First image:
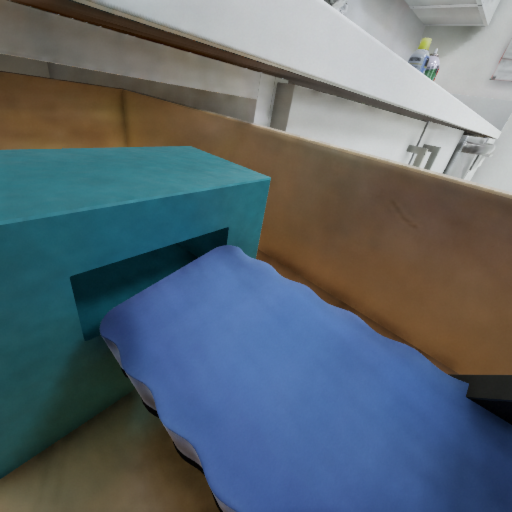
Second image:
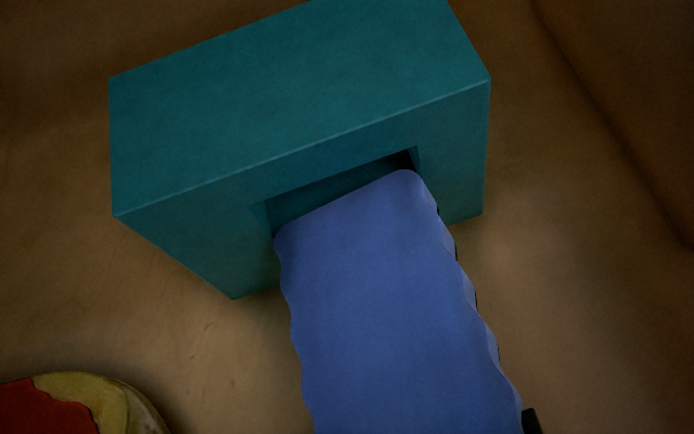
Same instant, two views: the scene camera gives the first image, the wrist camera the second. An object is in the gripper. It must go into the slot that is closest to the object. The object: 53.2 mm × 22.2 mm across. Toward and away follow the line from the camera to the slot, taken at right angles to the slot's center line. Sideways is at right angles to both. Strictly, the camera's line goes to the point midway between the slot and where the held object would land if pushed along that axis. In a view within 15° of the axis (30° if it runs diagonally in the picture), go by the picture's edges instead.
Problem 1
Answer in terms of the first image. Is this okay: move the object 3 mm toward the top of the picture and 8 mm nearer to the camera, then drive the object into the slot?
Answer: Not yet. Twist the object 11 deg clockwise, as seen from its tail end. Then make that move, and slide it straight in.

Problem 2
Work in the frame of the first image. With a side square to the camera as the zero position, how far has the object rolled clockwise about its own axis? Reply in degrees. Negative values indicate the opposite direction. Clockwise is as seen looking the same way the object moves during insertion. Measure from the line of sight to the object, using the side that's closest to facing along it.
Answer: +21
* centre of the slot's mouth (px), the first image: (167, 276)
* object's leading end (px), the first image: (174, 295)
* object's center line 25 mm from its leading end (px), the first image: (220, 336)
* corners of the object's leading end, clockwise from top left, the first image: (100, 312), (219, 243), (223, 284), (124, 354)
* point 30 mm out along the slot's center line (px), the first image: (226, 327)
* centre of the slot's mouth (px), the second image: (339, 195)
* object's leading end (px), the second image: (351, 210)
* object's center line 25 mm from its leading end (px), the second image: (372, 276)
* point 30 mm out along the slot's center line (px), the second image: (365, 278)
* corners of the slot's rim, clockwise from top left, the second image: (245, 206), (417, 144), (423, 185), (272, 238)
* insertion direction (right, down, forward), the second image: [-0.26, -0.83, 0.49]
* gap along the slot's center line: 2 mm
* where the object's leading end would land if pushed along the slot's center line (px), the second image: (350, 206)
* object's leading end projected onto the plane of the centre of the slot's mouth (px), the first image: (171, 293)

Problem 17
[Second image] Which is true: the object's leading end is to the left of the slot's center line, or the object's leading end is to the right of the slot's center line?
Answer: right

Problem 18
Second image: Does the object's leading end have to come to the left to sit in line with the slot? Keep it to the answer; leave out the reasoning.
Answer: yes
